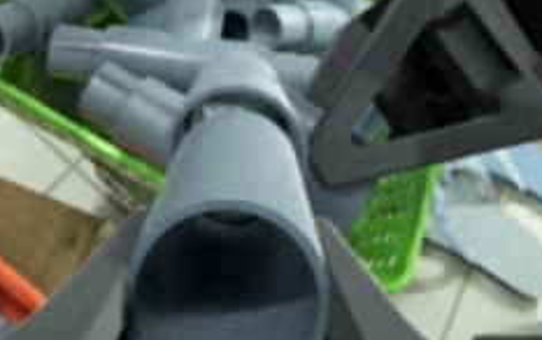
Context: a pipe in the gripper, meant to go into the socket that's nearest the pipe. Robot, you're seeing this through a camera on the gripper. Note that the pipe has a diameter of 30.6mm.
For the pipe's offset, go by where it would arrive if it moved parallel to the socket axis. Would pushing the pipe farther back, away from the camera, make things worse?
Yes
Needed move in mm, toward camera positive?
2 mm
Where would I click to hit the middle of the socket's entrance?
[235, 156]
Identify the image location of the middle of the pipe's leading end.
[235, 171]
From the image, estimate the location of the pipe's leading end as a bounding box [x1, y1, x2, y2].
[174, 110, 297, 232]
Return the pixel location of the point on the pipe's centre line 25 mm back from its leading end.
[232, 212]
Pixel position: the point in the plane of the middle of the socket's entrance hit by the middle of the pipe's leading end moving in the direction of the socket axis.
[235, 162]
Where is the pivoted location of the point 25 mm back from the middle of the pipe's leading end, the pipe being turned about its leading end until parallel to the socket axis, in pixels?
[234, 210]
